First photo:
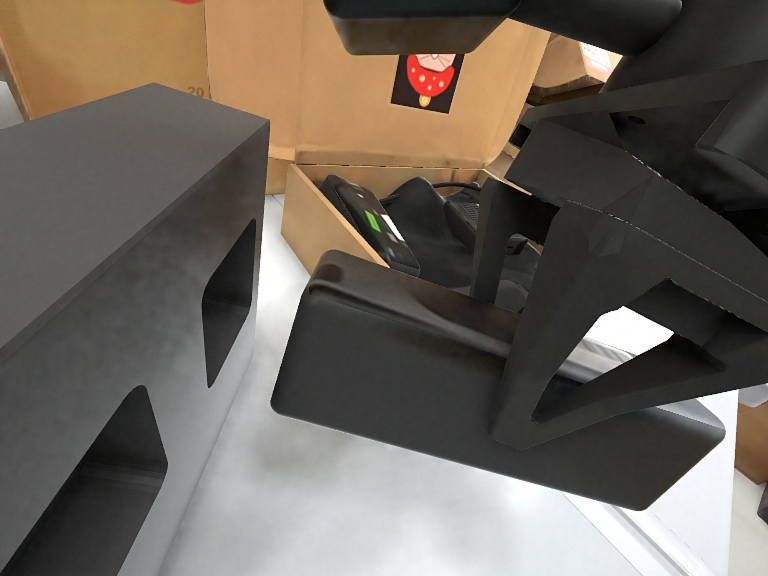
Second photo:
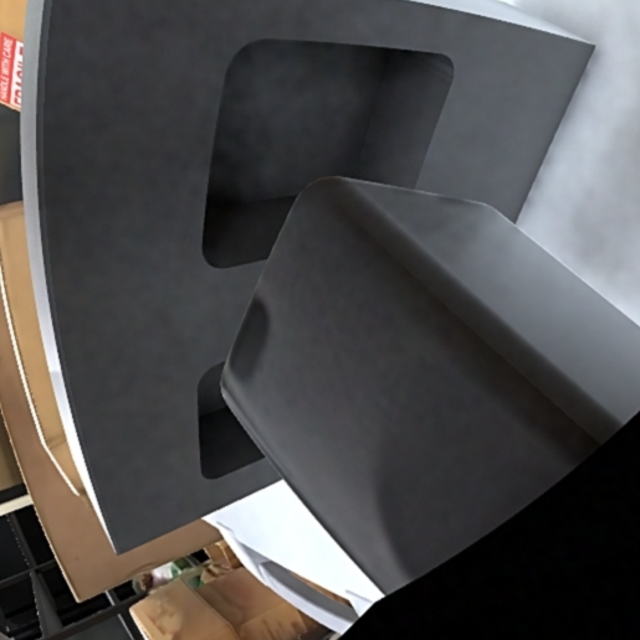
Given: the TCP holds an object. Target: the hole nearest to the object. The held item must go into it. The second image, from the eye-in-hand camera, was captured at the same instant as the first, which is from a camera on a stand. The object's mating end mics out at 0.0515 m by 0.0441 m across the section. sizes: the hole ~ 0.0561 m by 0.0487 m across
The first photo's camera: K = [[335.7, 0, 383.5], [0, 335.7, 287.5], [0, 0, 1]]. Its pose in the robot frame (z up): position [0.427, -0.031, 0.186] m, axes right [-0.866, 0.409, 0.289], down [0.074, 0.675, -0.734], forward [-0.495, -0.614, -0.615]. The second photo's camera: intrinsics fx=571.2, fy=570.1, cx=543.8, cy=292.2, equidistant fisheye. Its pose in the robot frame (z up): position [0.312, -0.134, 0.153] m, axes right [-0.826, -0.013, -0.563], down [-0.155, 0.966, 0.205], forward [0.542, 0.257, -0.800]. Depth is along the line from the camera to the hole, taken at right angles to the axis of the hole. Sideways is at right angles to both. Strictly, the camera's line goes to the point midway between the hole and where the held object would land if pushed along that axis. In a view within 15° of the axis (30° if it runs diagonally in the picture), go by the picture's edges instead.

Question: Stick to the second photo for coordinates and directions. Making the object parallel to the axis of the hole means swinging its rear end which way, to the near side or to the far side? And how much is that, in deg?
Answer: 4° to the near side
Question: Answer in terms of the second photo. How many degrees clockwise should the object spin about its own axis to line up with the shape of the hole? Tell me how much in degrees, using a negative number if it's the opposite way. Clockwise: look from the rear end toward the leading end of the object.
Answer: -15
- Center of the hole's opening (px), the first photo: (232, 302)
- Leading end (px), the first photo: (296, 323)
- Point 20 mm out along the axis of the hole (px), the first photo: (283, 314)
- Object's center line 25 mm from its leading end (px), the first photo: (362, 343)
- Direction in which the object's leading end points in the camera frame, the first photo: [-0.94, -0.31, -0.15]
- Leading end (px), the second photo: (352, 283)
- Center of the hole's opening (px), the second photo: (332, 155)
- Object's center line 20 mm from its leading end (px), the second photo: (425, 355)
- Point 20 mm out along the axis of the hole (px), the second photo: (387, 202)
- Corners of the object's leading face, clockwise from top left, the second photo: (301, 167), (477, 201), (388, 351), (211, 384)
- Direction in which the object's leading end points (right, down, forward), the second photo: [-0.74, -0.61, 0.30]
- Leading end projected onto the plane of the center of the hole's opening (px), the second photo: (282, 208)
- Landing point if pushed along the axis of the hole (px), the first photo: (219, 305)
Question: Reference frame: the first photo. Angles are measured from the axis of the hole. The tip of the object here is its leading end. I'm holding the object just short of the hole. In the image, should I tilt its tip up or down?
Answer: Down
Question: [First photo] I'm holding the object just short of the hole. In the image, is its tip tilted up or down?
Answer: Up
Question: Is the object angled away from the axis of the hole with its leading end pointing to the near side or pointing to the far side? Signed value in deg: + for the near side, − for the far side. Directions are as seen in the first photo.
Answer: 1
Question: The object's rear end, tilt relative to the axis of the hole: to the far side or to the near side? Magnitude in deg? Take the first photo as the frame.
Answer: 1° to the far side
